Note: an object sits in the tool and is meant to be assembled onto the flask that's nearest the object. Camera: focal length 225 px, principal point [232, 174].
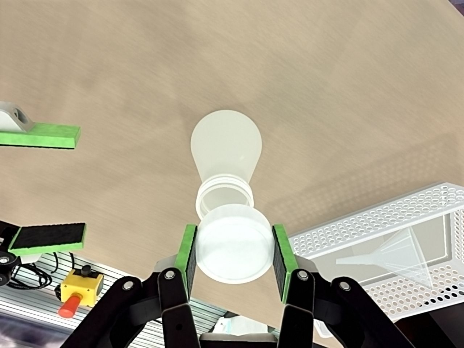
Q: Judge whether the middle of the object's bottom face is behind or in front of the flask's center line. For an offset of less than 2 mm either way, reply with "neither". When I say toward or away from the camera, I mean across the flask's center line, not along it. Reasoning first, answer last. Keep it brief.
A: Leading end at [234, 236], flask at [225, 209]
Gap along the axis ≈ 23.3 mm
Pushed straight on, it lands at [233, 216]
Its miss has a component of 7.4 px away from the viewer
Scale that way ≈ 1.0 px/mm
Offset = 7.4 / 1.0 = 7.4 mm
Answer: Behind

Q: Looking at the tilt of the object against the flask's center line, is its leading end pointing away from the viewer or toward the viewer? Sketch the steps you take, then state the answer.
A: If it were straight, the object would be seen about 42° from end-on
It's seen about 36° from end-on
Its rear end leans 42 - 36 = 6° toward the viewer, so its leading end points away from the viewer
Answer: Away

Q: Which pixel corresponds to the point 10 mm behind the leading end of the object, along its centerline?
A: [234, 245]

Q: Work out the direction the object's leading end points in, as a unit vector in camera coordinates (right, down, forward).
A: [-0.01, -0.36, 0.93]

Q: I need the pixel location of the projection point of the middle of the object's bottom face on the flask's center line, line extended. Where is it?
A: [224, 228]

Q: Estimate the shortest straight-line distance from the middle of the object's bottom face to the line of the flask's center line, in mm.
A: 10.1 mm
